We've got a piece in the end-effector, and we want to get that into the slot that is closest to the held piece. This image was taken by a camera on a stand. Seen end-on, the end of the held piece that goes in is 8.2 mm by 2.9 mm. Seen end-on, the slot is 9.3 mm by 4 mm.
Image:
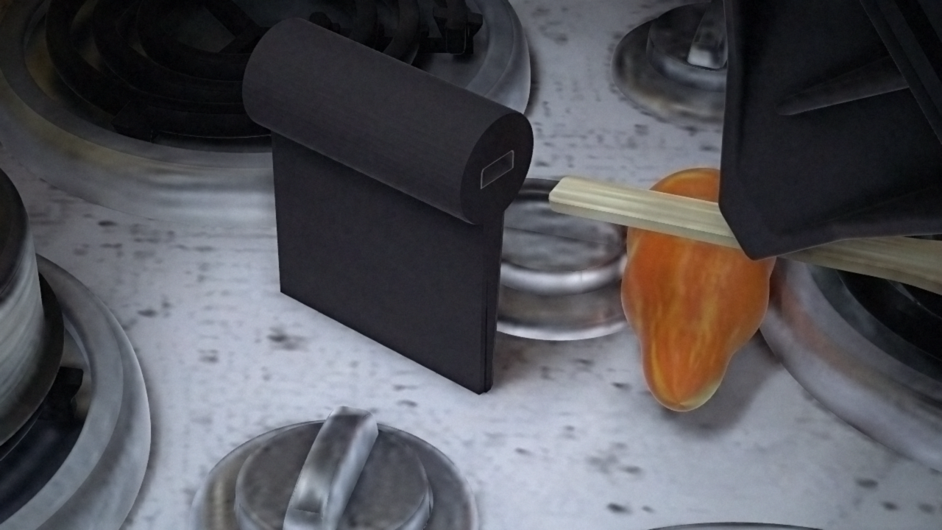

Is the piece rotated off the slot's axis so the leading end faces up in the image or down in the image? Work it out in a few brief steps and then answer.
Leading end at (557, 191)
50 mm back along its center line: (798, 238)
If it were straight, that would be at (785, 293)
The difference has a component of 55.8 px up in the image
At about 5.7 px/mm, that's 55.8 / 5.7 = 9.8 mm
Its rear end leans asin(9.8 / 50) = 11° that way, so its leading end points down in the image
Answer: down

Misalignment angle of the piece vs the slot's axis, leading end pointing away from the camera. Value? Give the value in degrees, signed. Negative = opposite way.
3

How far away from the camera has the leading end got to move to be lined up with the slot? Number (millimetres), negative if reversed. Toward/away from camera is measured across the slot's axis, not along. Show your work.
Leading end at (557, 191), slot at (497, 168)
Gap along the axis ≈ 11.9 mm
Pushed straight in, it lands at (507, 169)
Its miss has a component of 9.2 px away from the camera
Scale that way ≈ 2.65 px/mm
Offset = 9.2 / 2.65 = 3.5 mm
Answer: -3.5

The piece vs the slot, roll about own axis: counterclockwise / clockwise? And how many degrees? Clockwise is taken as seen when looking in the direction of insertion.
counterclockwise, 10°

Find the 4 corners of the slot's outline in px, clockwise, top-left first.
(482, 170), (512, 150), (512, 167), (481, 187)

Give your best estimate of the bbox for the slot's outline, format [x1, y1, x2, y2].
[481, 150, 512, 187]

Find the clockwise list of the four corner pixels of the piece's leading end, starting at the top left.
(566, 173), (569, 185), (548, 210), (545, 197)

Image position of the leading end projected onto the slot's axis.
(547, 191)
